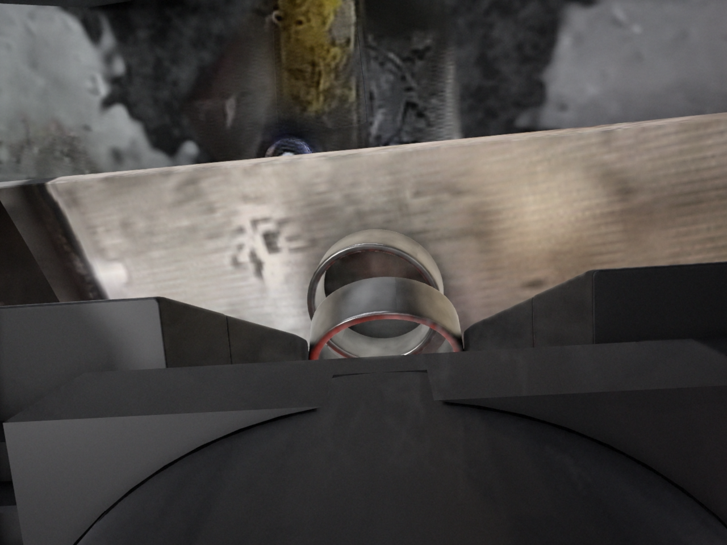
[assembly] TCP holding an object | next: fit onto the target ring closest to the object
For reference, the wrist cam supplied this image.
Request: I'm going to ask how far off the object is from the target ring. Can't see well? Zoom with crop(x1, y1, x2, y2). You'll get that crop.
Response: crop(210, 180, 520, 490)
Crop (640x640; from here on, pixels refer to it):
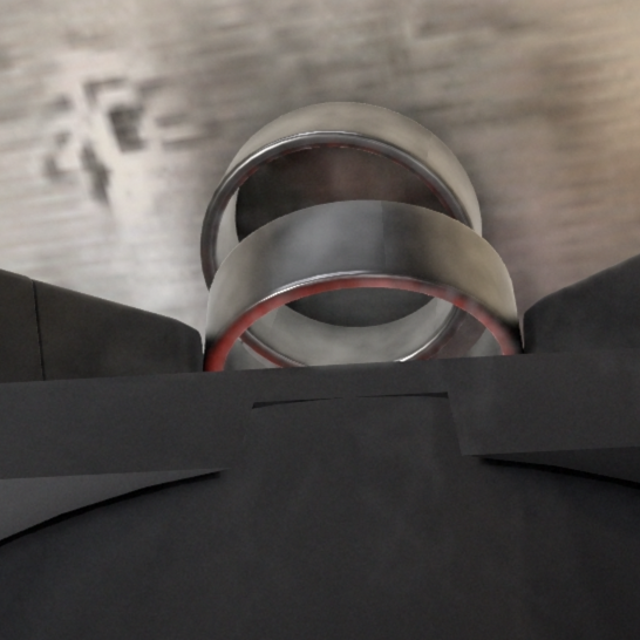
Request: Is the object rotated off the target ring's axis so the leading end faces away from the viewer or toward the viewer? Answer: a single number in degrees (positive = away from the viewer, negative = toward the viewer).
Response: -17
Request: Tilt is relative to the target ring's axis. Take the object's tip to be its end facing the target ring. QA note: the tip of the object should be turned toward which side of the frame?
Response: Right
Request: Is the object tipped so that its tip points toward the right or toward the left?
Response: Its tip points toward the left.
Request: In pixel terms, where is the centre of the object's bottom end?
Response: (360, 308)
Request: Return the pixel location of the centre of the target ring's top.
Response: (336, 263)
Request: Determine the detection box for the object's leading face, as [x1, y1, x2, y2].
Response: [208, 197, 513, 401]
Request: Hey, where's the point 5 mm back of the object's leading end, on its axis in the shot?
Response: (362, 339)
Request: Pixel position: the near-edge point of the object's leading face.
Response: (403, 200)
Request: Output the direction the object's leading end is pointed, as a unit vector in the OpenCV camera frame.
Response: [-0.01, -0.68, 0.73]
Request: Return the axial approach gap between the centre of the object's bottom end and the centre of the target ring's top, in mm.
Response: 11.5
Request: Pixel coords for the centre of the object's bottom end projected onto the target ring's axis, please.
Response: (324, 304)
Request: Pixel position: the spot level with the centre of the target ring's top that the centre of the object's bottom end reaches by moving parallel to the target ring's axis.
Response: (370, 266)
